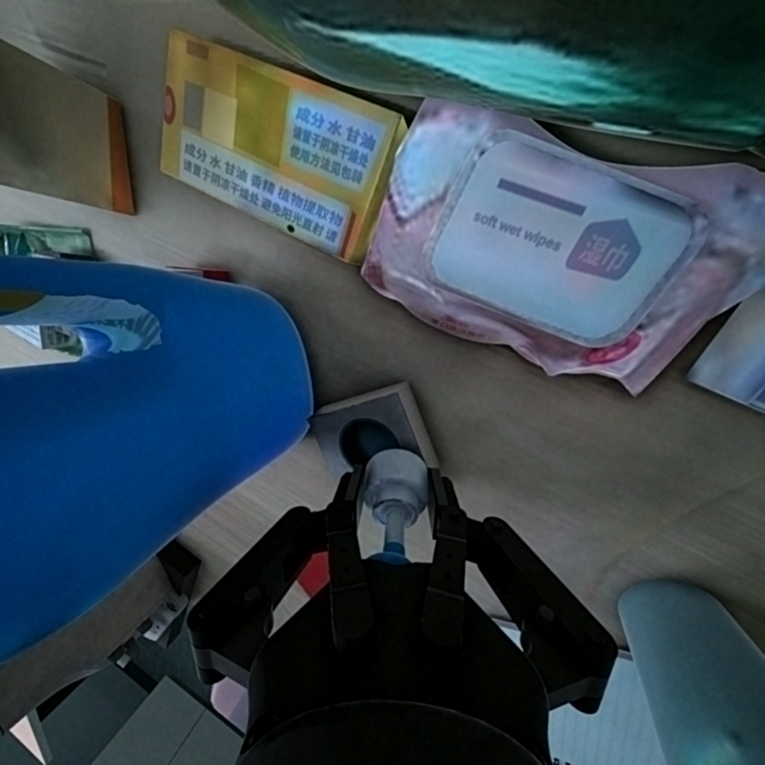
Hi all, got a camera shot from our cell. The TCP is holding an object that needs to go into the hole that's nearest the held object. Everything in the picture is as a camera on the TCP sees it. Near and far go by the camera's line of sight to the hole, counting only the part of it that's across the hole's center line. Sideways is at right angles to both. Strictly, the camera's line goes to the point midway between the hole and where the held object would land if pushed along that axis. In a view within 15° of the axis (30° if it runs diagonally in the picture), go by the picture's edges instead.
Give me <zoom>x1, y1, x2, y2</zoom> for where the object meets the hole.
<zoom>280, 330, 520, 570</zoom>
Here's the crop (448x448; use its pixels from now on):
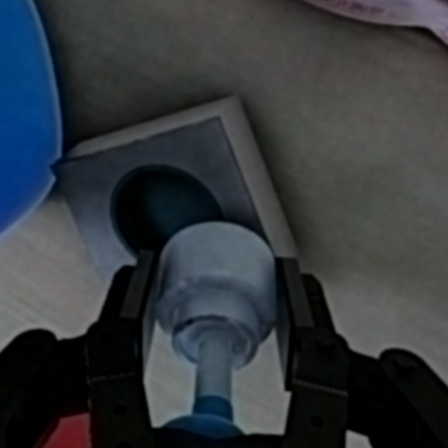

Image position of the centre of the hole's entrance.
[165, 221]

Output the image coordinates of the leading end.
[217, 266]

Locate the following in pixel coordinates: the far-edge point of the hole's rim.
[143, 259]

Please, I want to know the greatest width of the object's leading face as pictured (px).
114 px

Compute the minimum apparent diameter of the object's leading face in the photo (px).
85 px

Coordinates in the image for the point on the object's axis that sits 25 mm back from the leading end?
[215, 325]

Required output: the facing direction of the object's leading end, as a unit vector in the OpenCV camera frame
[0.06, -0.46, 0.89]

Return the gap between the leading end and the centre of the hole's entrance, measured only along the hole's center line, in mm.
6 mm

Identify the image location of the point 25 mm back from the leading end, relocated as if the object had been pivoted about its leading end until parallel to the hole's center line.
[194, 312]

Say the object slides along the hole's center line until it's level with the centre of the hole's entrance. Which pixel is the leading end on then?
[222, 256]

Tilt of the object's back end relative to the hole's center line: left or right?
right

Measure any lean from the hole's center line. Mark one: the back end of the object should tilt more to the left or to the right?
left
